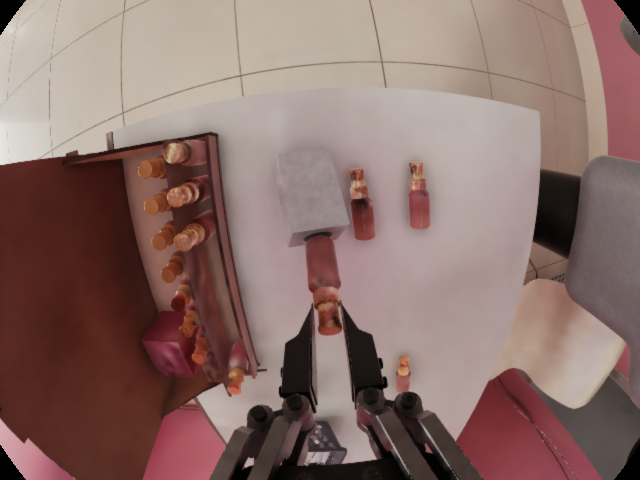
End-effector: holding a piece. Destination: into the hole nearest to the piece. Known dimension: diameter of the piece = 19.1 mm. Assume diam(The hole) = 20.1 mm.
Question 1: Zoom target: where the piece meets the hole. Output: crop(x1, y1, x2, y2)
crop(240, 210, 410, 380)
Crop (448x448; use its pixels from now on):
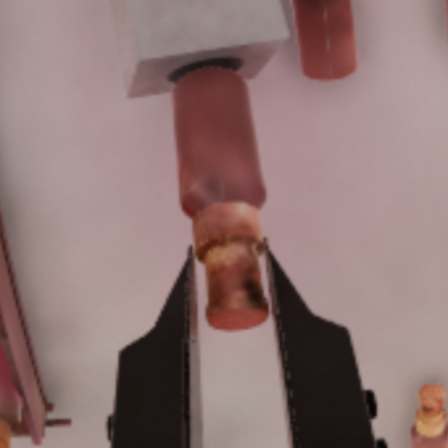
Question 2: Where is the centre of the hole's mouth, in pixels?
(205, 70)
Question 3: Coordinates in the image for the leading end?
(209, 89)
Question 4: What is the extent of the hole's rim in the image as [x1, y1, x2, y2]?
[166, 57, 244, 83]
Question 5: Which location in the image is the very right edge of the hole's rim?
(245, 62)
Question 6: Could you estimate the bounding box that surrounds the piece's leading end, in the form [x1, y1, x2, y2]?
[171, 63, 247, 112]
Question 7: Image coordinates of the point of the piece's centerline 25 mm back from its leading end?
(220, 175)
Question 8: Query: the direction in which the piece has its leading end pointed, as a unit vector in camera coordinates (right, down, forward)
[-0.10, -0.75, 0.65]
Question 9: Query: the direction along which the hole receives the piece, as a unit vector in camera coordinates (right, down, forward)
[-0.21, -0.95, 0.25]
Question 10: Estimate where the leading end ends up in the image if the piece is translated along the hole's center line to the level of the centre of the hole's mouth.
(204, 66)
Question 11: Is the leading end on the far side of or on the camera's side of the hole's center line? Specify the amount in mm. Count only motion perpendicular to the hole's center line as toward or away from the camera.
Unclear from this view: somewhere between 11.0 mm to the camera's side and 1.0 mm to the far side. A closer look or another angle would help.
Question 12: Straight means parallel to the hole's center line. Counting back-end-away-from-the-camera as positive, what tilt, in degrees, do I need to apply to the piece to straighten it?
27 degrees
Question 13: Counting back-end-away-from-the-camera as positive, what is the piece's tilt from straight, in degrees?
-27 degrees
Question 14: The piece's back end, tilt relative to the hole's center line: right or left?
Left
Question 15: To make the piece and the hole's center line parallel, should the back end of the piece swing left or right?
Right
